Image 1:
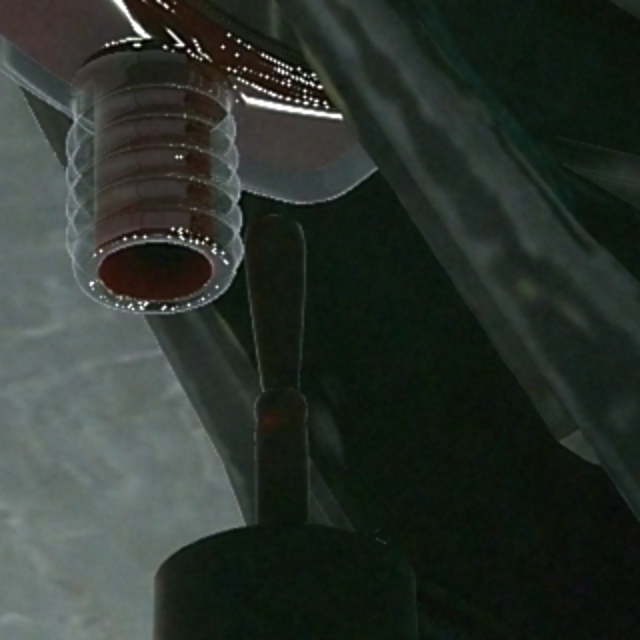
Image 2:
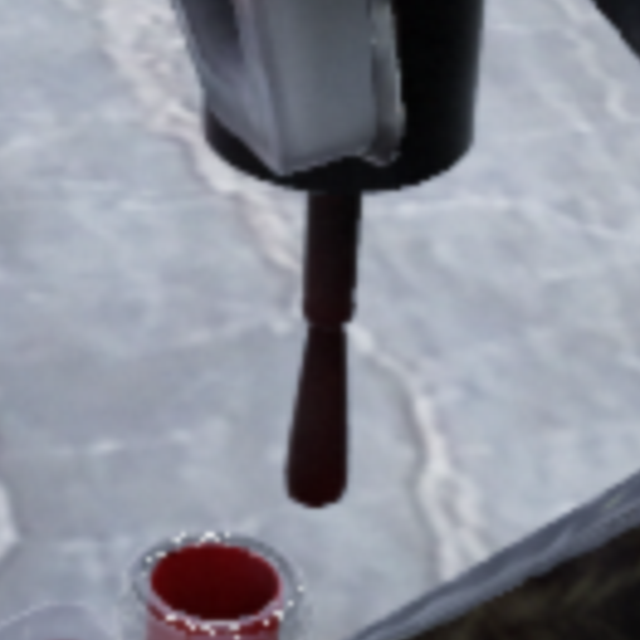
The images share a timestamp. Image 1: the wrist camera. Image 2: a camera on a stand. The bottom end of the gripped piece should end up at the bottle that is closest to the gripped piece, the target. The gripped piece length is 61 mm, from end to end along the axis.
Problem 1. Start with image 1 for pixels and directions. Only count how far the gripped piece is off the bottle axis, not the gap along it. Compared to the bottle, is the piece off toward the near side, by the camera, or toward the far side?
Toward the near side, 6.3 mm.
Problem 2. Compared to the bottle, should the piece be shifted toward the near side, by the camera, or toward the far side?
Toward the far side, 6.3 mm.
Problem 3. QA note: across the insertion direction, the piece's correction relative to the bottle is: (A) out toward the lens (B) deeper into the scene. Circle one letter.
B
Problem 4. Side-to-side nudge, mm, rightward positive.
-7.8 mm
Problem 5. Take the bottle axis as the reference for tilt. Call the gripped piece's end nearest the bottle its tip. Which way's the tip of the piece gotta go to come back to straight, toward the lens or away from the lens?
Toward
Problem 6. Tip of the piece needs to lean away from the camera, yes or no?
No
